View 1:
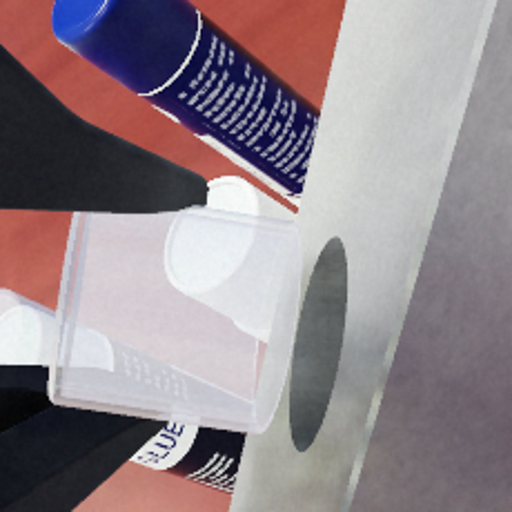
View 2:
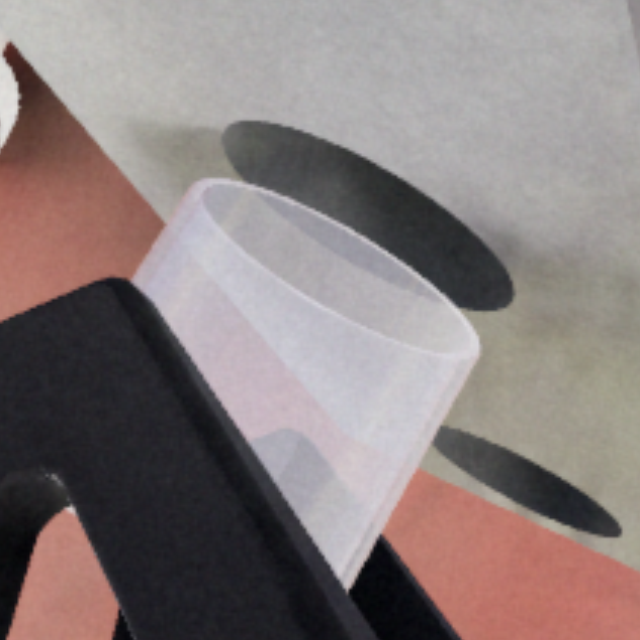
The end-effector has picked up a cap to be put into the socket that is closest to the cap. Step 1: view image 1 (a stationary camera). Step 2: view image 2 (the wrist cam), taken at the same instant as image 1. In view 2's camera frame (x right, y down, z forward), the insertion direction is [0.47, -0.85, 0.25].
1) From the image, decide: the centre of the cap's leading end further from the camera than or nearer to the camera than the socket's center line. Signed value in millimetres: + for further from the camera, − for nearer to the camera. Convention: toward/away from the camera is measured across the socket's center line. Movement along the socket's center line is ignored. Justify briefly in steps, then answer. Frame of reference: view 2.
View 2: leading end at (335, 272), socket at (366, 221)
View 1: leading end at (275, 328), socket at (315, 344)
Let g be the gap along the axis, d the offset away from view 2's camera, and s the offset to the right in view 2
s ≈ 0.0 mm
In view 2 it looks 4.6 mm out along the axis: 0.96 g + 0.29 d = 4.6
In view 1 it looks -1.1 mm across the axis (down is positive): 0.65 d + 0.76 s = -1.1
Solving: g = 5.3 mm, d = -1.7 mm
Final answer: -1.7
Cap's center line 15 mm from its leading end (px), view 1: (148, 308)
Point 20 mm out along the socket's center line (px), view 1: (149, 317)
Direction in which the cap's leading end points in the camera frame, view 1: [0.99, 0.15, 0.07]
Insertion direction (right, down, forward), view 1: [0.99, 0.15, 0.07]
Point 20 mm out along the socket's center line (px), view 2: (235, 442)
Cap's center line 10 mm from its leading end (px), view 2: (269, 385)
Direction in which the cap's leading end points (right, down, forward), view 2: [0.47, -0.85, 0.24]
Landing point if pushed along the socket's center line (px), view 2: (369, 215)
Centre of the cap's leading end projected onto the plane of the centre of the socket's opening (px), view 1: (319, 335)

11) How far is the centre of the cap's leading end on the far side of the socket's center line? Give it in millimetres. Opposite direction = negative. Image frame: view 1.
-1.2
